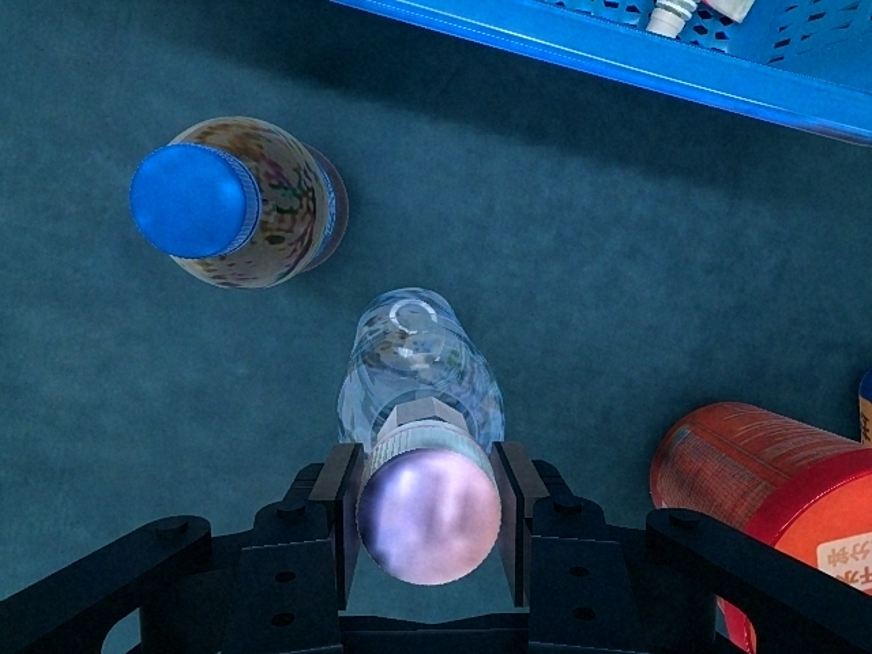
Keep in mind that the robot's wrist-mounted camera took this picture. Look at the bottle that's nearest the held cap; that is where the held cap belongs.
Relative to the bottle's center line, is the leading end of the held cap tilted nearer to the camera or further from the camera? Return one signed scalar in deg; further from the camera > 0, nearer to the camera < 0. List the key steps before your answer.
If it were straight, the held cap would be seen about 25° from end-on
It's seen about 20° from end-on
Its tail end leans 25 - 20 = 5° nearer to the camera, so its leading end points further from the camera
Final answer: 5
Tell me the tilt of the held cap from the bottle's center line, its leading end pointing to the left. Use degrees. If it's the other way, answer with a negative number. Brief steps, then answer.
Leading end at (428, 484)
20 mm back along its center line: (428, 517)
If it were straight, that would be at (433, 524)
The difference has a component of 4.0 px to the left
At about 4.7 px/mm, that's 4.0 / 4.7 = 0.9 mm
Its tail end leans asin(0.9 / 20) = 3° that way, so its leading end points to the right
Final answer: -3
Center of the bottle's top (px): (427, 464)
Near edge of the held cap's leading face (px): (419, 420)
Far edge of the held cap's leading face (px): (436, 546)
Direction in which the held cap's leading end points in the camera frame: [-0.02, -0.10, 0.99]
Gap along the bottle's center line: 9.9 mm
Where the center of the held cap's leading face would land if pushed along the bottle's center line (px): (426, 467)
